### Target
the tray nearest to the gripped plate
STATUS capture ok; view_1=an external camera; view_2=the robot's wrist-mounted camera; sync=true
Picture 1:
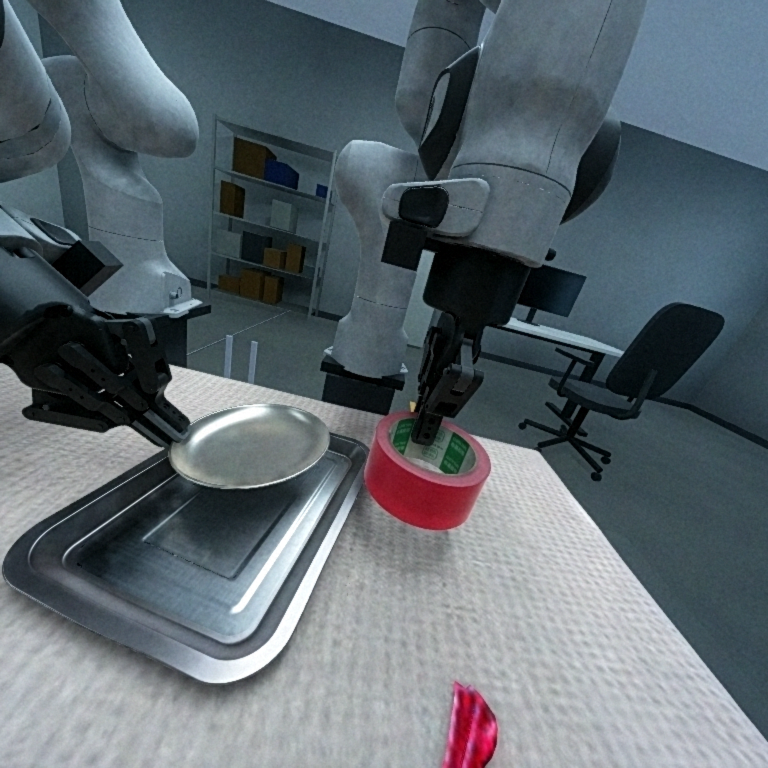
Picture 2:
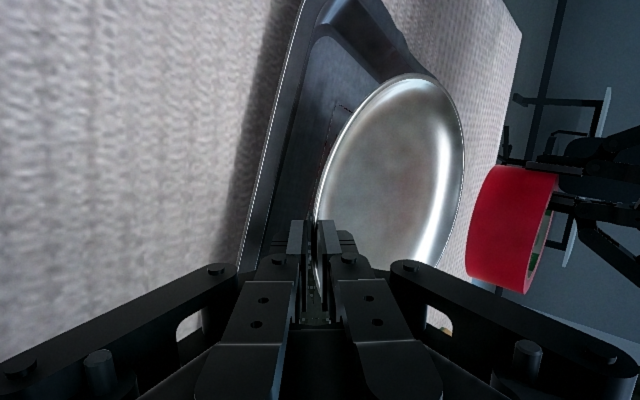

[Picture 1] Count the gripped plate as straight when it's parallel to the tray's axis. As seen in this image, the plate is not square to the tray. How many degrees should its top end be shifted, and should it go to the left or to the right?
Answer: 7 degrees, to the right

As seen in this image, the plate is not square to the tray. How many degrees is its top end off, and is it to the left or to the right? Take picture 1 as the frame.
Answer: 7 degrees, to the left

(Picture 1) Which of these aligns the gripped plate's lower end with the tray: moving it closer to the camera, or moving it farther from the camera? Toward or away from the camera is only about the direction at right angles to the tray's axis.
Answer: closer

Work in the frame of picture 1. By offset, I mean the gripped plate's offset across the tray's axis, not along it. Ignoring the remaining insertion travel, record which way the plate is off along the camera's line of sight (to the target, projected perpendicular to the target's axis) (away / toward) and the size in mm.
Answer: Away, 28.4 mm
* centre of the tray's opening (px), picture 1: (249, 485)
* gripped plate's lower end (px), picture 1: (257, 447)
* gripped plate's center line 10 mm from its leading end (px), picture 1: (256, 439)
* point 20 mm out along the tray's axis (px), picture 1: (251, 467)
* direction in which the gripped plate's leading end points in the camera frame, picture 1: [-0.12, 0.92, 0.38]
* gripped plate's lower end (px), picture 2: (386, 202)
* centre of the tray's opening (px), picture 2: (355, 237)
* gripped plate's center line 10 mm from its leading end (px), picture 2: (401, 206)
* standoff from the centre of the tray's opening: 20.5 mm
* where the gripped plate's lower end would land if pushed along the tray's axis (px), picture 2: (356, 195)
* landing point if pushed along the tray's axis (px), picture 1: (255, 464)

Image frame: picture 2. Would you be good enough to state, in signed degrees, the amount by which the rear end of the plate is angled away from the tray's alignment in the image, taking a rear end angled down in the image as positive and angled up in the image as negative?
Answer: +2°

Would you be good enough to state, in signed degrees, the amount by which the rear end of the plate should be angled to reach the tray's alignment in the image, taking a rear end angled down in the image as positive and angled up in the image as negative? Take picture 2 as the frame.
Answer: -2°
